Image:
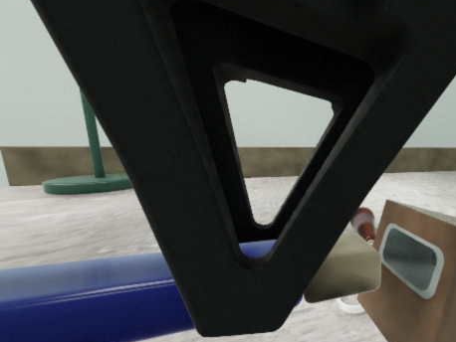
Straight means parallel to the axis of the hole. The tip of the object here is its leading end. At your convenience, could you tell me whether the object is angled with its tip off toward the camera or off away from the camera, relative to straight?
Toward

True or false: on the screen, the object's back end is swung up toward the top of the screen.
False

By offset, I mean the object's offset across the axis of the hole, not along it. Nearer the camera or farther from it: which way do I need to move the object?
Nearer the camera.

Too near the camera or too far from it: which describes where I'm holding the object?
Too far from it.

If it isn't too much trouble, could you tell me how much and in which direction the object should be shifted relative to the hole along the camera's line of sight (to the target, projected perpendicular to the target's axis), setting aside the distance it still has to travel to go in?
2.8 mm toward the camera

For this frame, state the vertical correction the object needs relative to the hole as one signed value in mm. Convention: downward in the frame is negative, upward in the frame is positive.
+1.7 mm
